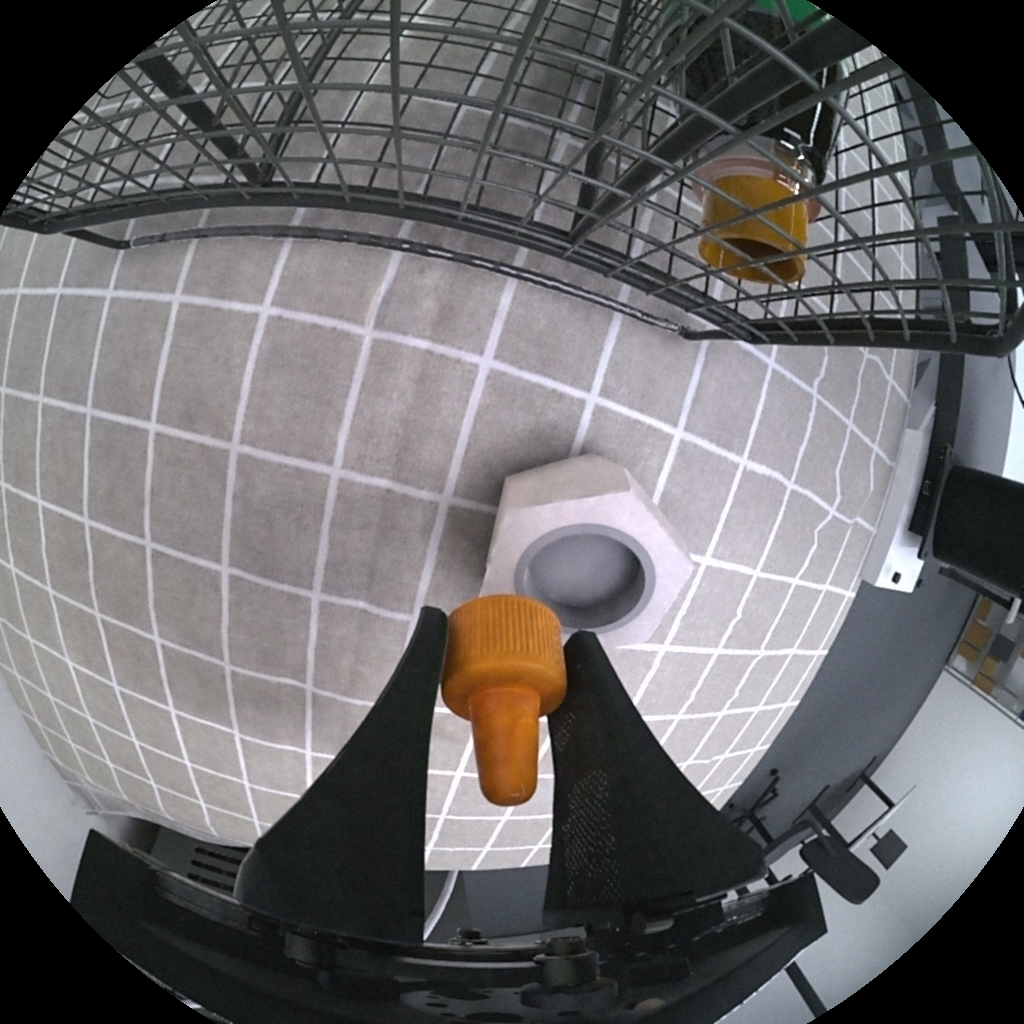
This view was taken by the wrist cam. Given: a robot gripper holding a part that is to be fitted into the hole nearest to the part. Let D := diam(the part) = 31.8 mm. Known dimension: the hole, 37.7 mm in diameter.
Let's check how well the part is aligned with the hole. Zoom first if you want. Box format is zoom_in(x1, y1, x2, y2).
zoom_in(320, 430, 740, 850)
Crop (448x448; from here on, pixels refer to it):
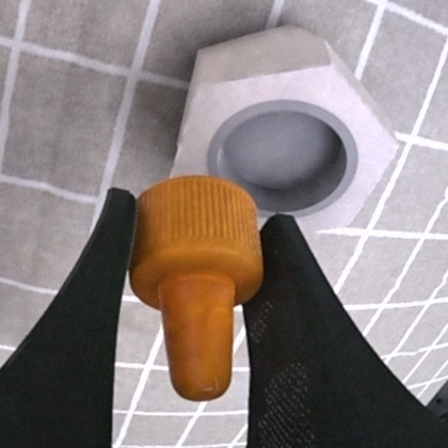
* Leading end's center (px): (193, 219)
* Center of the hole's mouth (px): (282, 166)
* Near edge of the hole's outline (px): (291, 110)
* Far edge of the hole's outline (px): (274, 212)
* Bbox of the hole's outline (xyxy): [217, 110, 347, 212]
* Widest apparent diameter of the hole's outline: 130 px
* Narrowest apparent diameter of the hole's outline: 102 px
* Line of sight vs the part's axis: 49°
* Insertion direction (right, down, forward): [0.14, -0.47, 0.87]
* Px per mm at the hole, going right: 3.4

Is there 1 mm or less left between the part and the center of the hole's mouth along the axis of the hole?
No
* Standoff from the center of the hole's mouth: 24.2 mm
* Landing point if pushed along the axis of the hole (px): (206, 160)

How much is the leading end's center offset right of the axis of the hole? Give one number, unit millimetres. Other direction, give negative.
-22.1

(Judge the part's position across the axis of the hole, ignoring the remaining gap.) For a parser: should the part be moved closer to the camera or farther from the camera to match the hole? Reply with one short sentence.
It should be moved closer to the camera.

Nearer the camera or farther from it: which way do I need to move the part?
Nearer the camera.

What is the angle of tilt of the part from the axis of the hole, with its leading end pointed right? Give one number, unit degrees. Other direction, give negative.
-11

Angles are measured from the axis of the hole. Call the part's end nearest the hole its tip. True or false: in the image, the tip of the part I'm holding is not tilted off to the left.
False

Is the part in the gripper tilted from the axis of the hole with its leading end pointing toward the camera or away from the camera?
Toward

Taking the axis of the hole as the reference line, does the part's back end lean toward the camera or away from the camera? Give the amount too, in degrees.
Away, 3°
